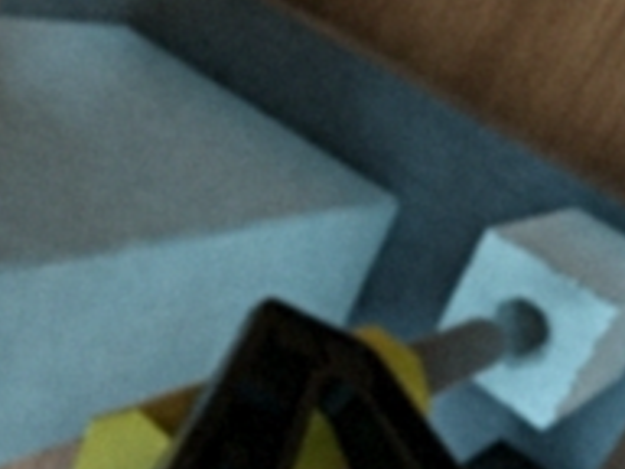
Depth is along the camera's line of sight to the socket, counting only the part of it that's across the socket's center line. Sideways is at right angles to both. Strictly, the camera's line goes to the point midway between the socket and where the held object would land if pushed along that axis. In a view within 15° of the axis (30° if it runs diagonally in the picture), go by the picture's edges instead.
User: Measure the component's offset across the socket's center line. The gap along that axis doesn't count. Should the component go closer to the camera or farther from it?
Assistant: Farther
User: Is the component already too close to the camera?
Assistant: Yes
